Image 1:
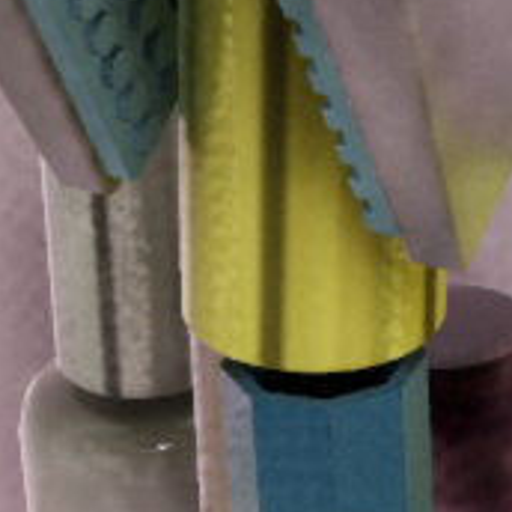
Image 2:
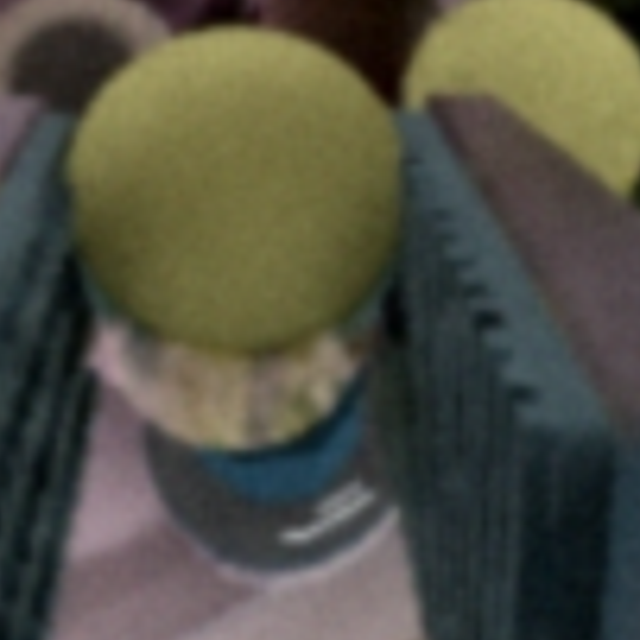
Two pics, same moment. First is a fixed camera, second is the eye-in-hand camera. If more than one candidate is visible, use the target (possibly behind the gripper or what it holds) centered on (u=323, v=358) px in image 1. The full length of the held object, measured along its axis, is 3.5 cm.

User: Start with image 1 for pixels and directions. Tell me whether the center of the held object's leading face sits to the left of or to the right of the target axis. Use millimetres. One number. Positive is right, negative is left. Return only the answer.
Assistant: -0.5

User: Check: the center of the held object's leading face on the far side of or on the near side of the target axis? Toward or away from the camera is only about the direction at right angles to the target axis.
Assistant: far side

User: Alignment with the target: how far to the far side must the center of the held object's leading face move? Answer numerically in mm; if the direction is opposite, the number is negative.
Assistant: -4.1

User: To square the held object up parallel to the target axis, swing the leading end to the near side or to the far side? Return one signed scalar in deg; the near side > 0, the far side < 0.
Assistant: 0

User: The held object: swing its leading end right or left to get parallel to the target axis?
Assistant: right

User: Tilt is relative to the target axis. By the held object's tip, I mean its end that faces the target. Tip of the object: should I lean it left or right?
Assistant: Right.
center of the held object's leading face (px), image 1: (313, 311)
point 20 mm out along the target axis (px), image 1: (309, 127)
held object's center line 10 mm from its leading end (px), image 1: (314, 198)
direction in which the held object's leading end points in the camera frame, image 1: [-0.01, 0.84, 0.55]
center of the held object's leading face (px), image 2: (234, 319)
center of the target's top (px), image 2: (266, 366)
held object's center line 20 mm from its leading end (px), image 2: (236, 251)
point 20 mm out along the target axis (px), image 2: (257, 313)
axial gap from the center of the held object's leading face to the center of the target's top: 2.1 mm
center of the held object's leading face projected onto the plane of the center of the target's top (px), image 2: (235, 325)
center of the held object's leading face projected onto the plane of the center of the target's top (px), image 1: (315, 334)
